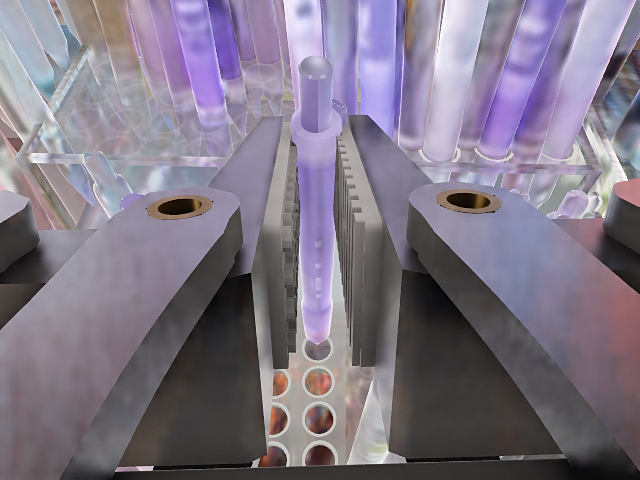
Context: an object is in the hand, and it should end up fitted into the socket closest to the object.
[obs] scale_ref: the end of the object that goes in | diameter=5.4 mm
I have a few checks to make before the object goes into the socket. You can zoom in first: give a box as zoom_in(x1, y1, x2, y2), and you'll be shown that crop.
zoom_in(260, 290, 360, 390)
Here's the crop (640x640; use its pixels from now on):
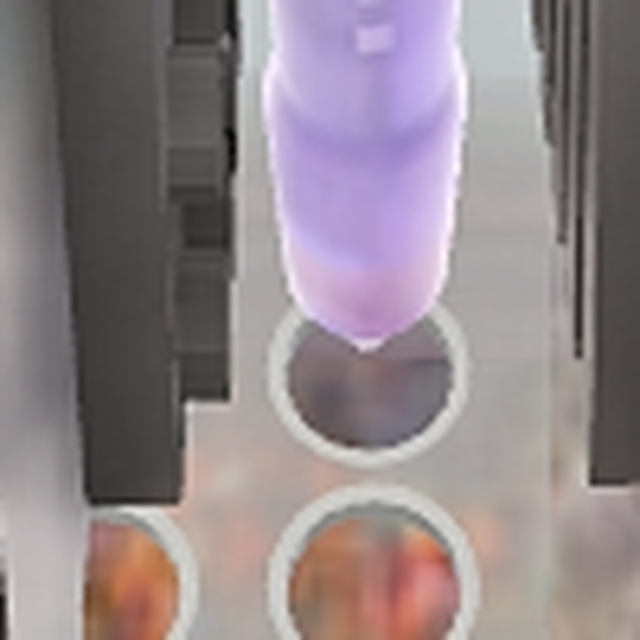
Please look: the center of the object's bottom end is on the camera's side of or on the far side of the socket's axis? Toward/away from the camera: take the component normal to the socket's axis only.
far side
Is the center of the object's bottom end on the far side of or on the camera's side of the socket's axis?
far side
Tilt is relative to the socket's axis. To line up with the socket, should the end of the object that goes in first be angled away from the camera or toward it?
toward
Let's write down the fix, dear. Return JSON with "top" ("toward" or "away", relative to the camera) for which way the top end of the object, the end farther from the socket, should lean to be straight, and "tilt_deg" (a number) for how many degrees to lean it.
{"top": "away", "tilt_deg": 6}
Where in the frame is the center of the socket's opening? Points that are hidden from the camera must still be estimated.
(368, 368)
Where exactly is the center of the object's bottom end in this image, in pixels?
(366, 340)
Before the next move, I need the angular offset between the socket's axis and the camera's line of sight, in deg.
23
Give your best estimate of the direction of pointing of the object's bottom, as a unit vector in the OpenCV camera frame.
[0.00, 0.51, 0.86]
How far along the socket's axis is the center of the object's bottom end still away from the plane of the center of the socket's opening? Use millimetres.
1.1 mm
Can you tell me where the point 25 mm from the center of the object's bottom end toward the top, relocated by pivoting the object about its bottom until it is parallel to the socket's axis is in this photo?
(367, 172)
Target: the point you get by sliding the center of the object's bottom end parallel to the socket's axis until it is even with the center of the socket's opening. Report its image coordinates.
(366, 347)
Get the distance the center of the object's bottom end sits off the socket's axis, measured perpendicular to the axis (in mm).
1.6
